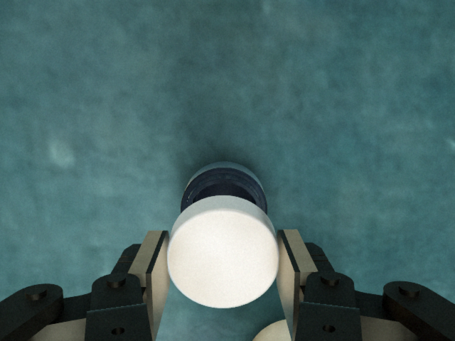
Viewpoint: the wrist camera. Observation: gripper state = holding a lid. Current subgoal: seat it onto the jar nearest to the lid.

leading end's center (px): (223, 244)
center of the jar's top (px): (223, 217)
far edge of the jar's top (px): (221, 255)
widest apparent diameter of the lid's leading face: 107 px
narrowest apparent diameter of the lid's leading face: 94 px
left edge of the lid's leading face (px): (169, 242)
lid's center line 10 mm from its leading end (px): (223, 258)
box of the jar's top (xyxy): [184, 178, 263, 254]
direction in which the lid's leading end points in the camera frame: [-0.01, -0.33, 0.94]
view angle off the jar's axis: 17°
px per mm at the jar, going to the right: 2.2
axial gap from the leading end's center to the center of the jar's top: 33.5 mm
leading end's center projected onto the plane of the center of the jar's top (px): (224, 217)
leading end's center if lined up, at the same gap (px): (222, 243)
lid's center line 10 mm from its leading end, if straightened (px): (222, 254)
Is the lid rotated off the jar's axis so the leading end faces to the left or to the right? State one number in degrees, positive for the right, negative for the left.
-1
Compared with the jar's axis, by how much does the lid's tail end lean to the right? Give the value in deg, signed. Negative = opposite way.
1
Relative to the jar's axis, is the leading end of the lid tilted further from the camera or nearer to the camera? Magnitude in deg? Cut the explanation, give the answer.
nearer, 9°
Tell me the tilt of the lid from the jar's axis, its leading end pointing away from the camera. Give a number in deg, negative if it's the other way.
-9
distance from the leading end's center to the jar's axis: 0.4 mm
